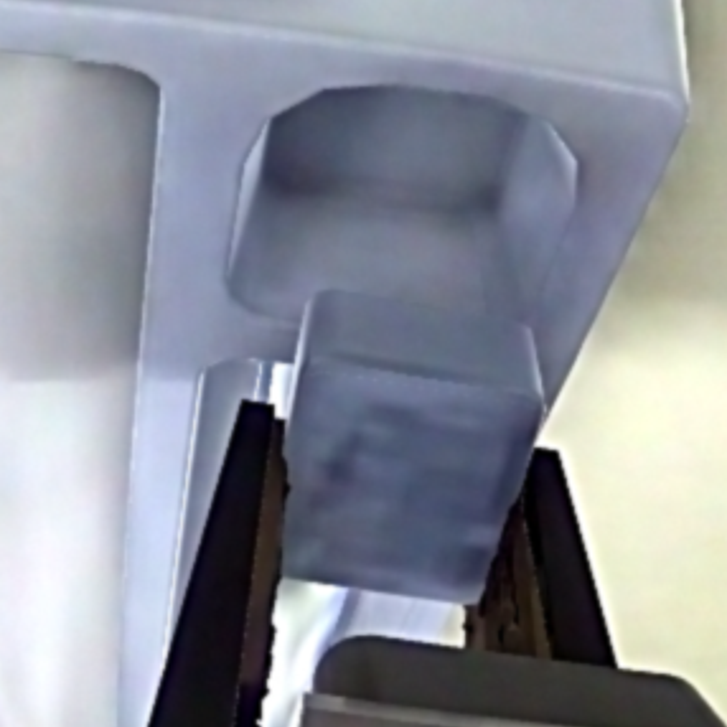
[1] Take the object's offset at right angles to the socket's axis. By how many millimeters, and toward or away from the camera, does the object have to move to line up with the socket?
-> 23 mm toward the camera.

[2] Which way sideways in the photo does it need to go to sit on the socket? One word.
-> right

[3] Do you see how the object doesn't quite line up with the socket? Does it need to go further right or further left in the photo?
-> It needs to go further right.

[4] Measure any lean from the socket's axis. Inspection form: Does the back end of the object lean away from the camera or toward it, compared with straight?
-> The back end leans 20° toward the camera.
